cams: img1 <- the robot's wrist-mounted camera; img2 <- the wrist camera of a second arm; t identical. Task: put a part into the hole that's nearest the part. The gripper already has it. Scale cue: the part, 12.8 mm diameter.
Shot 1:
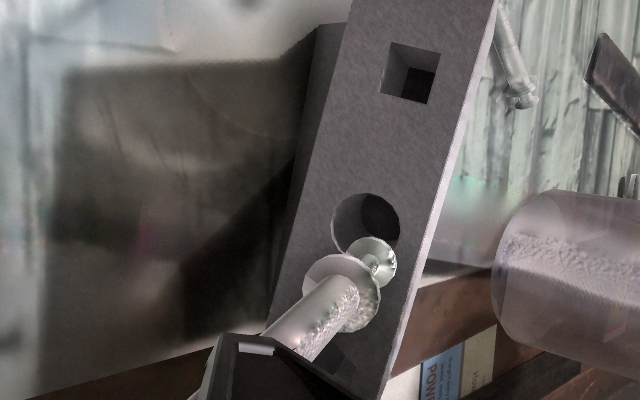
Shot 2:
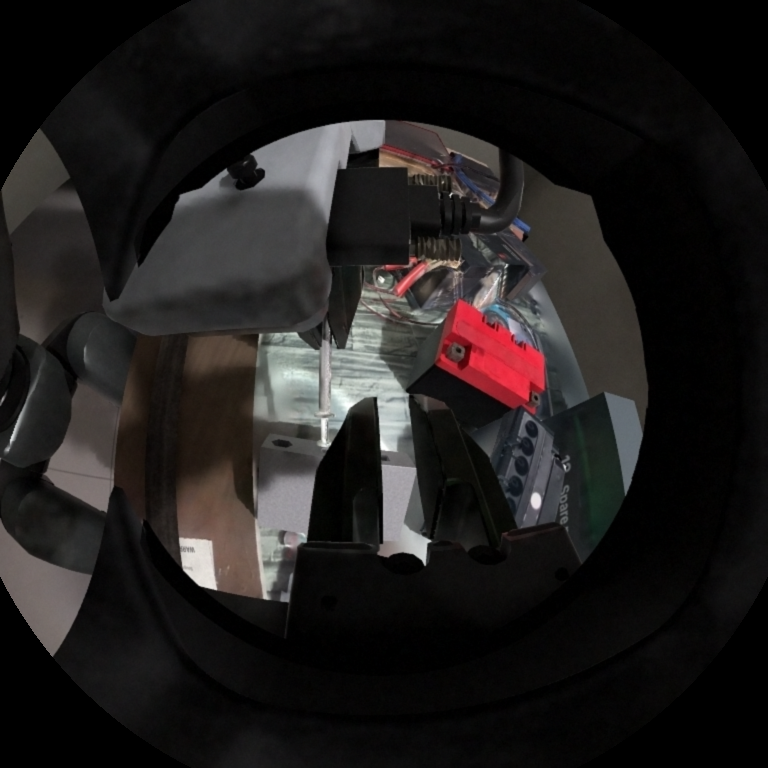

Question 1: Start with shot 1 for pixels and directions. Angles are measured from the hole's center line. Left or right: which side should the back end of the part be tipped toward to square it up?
Right
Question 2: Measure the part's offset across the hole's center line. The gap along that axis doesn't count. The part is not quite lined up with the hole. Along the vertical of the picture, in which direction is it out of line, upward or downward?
Downward
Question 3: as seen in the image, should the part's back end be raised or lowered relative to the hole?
it should be raised.
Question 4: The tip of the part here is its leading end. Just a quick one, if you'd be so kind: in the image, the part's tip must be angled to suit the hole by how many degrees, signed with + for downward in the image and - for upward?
+7°
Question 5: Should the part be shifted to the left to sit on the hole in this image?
Yes
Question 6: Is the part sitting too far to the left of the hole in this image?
No
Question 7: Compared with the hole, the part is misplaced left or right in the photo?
Right
